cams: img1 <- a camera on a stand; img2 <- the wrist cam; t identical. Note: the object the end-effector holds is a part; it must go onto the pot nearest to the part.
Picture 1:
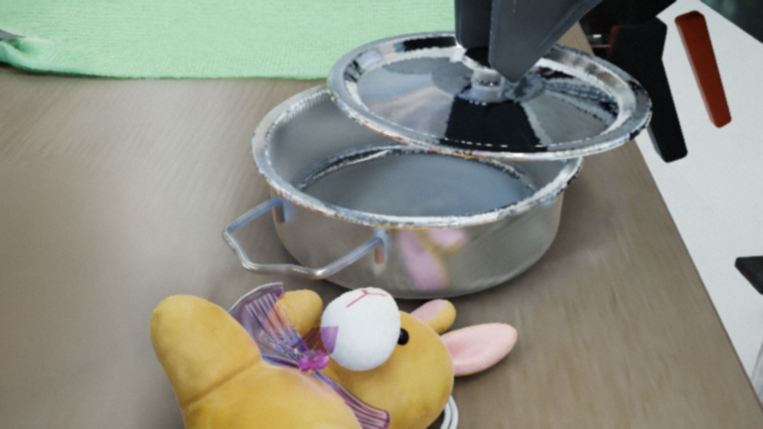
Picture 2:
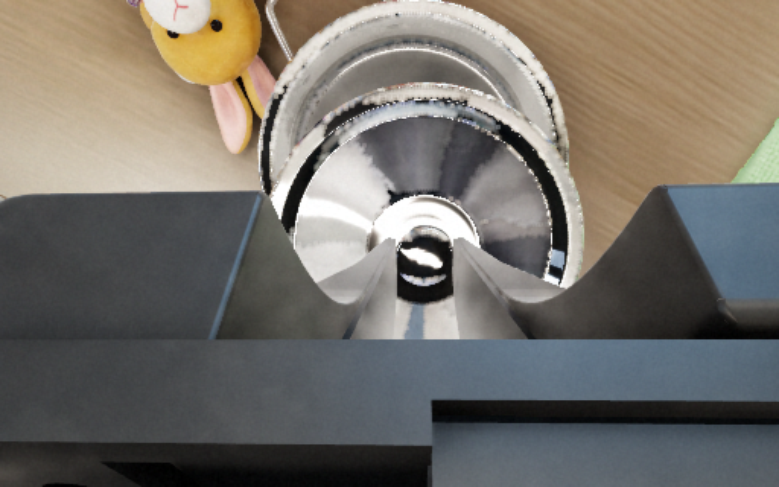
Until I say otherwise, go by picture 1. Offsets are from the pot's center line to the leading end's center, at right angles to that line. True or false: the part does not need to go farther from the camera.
True

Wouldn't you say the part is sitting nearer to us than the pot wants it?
No

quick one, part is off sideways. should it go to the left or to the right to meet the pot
to the left

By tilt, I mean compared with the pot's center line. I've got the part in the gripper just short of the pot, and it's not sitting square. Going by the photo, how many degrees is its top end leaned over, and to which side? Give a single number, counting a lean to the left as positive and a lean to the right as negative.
-3.1°

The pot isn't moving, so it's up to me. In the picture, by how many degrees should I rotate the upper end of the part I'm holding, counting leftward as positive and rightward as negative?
3.1°

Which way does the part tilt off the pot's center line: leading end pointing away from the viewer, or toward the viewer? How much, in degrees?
toward, 1.7°

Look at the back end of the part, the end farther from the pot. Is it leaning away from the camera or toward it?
Away
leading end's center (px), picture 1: [486, 93]
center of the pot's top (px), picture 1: [416, 134]
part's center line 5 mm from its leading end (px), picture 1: [488, 78]
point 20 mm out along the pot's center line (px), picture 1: [417, 71]
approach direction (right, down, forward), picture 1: [0.01, 0.84, 0.54]
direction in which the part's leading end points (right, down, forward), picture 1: [-0.04, 0.85, 0.52]
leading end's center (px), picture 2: [422, 247]
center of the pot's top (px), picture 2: [413, 164]
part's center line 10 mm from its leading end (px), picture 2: [424, 255]
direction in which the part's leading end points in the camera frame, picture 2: [0.01, -0.24, 0.97]
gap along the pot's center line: 7.2 mm
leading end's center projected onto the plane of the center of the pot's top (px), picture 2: [421, 243]
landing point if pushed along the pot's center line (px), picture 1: [484, 114]
